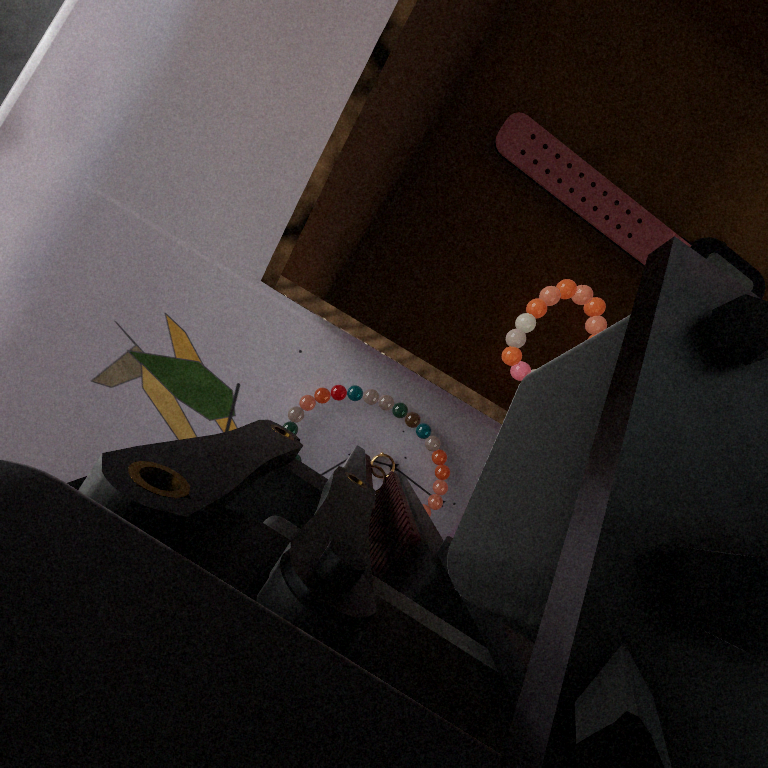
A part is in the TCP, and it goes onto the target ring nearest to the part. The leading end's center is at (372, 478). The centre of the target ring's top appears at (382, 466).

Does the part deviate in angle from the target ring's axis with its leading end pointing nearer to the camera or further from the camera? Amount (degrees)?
Can't tell exactly from this view: somewhere between 13° nearer and 17° further. I'd look again from closer, or from another side.
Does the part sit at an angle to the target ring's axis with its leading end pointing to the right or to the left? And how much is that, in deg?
Can't tell exactly from this view: somewhere between 10° left and 19° right. I'd look again from closer, or from another side.
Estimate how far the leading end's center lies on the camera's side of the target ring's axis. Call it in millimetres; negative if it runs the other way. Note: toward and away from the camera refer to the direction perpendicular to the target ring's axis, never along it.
3.6
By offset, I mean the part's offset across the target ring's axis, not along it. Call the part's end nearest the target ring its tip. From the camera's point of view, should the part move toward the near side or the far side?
Toward the far side.
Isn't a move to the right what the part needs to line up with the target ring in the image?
Yes
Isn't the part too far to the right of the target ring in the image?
No
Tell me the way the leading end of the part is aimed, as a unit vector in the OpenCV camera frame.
[-0.08, 0.04, 1.00]
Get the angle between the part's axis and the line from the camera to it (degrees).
13°
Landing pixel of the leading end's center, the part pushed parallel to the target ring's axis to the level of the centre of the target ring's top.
(369, 461)
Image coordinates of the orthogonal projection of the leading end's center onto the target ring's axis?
(387, 484)
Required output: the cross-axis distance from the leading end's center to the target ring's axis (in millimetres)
6.8 mm
